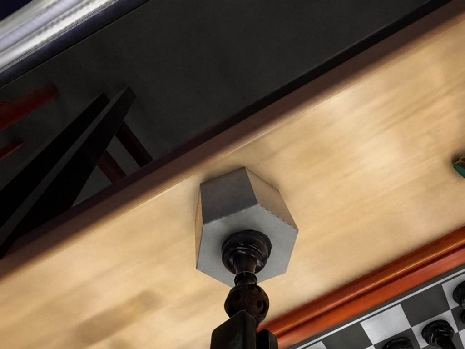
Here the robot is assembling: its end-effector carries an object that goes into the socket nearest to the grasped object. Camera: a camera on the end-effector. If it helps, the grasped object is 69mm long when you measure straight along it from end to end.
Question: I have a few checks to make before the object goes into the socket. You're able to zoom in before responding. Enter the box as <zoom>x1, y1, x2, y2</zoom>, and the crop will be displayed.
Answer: <zoom>170, 189, 330, 349</zoom>
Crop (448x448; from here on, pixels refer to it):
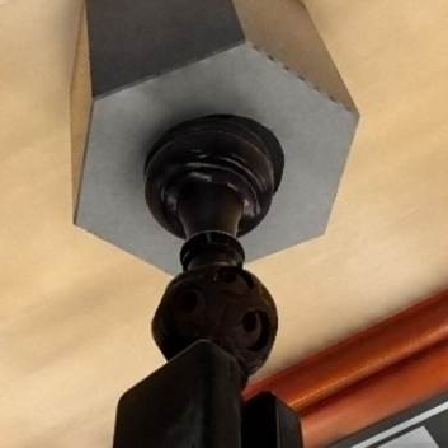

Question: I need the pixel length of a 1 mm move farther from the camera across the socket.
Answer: 3.5

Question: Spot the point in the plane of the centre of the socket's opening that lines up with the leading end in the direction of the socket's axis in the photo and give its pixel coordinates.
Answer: [206, 162]

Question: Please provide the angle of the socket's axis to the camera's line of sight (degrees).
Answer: 41°

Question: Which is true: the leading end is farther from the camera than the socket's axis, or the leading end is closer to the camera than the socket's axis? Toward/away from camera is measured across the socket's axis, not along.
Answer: Closer

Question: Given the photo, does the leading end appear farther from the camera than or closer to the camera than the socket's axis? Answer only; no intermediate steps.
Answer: Closer

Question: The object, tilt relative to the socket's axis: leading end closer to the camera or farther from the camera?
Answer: Farther

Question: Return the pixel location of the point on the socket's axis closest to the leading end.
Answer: [217, 177]

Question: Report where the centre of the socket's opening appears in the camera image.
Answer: [215, 172]

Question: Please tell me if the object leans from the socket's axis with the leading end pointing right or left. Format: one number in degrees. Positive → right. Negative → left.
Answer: 7

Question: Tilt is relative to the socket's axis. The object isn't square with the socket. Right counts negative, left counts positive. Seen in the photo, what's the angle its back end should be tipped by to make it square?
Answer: -7°

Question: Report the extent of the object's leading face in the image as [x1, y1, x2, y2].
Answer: [144, 115, 271, 217]

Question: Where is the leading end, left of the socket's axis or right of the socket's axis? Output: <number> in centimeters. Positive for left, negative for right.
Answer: 0.1

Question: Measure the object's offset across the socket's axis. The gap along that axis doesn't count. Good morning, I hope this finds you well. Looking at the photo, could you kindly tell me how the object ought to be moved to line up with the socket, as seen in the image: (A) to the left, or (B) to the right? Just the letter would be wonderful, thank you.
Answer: B

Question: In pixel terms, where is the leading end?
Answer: [208, 168]

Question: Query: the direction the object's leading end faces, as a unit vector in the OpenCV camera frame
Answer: [0.01, -0.44, 0.90]

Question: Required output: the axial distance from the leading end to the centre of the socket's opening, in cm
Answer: 0.2 cm
